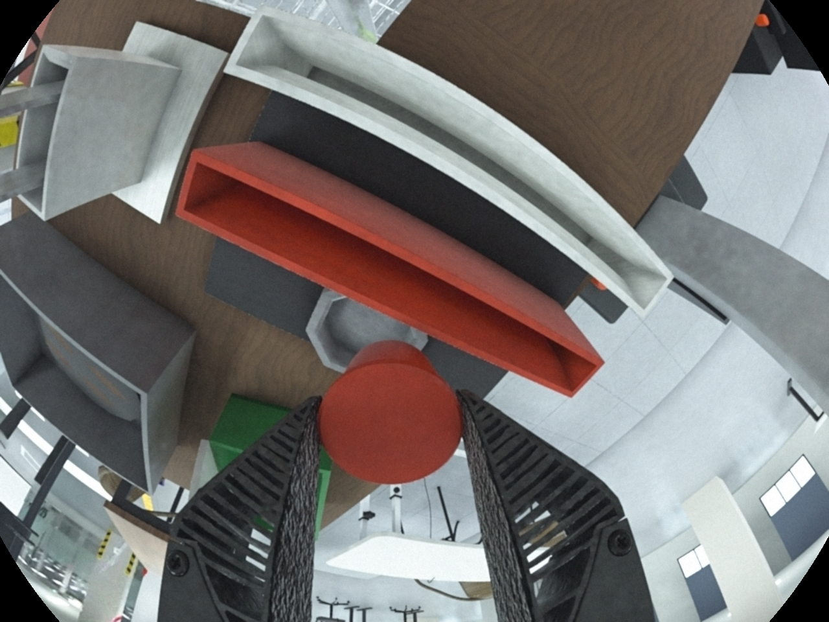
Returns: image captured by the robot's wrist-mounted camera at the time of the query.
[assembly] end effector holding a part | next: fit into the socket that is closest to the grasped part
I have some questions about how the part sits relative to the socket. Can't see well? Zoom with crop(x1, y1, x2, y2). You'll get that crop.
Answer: crop(260, 190, 560, 490)
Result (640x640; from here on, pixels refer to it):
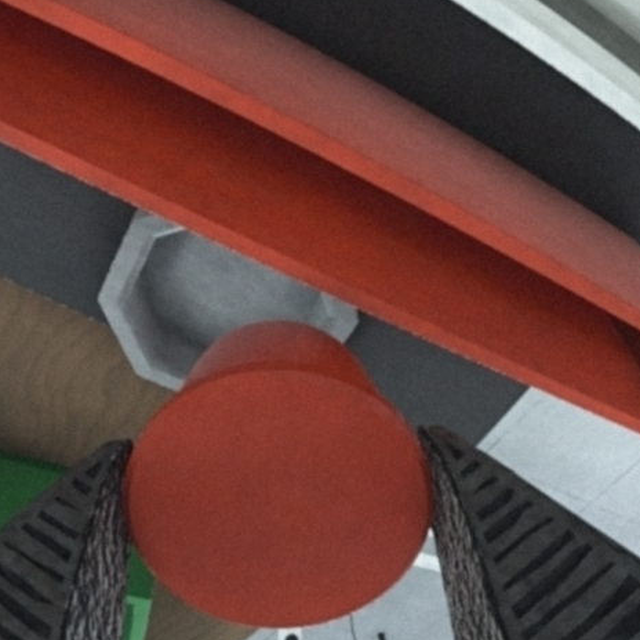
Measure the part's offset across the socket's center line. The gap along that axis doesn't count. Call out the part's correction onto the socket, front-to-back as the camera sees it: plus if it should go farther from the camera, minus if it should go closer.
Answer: +6.8 mm
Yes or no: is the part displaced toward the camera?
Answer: Yes
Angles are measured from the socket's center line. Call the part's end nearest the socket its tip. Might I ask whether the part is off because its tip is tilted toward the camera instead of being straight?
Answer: No
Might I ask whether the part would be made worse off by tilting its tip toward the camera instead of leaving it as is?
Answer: No
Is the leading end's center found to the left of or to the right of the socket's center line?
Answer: right
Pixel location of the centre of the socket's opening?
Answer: (226, 311)
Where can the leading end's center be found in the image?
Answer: (278, 409)
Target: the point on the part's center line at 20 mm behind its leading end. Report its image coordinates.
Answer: (278, 466)
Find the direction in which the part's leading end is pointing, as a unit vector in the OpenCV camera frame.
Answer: [-0.07, -0.21, 0.98]
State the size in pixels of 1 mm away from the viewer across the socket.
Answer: 3.7
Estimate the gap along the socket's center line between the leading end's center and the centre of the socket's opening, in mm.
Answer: 37.7
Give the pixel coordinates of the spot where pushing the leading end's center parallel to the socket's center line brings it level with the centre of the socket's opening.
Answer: (280, 290)
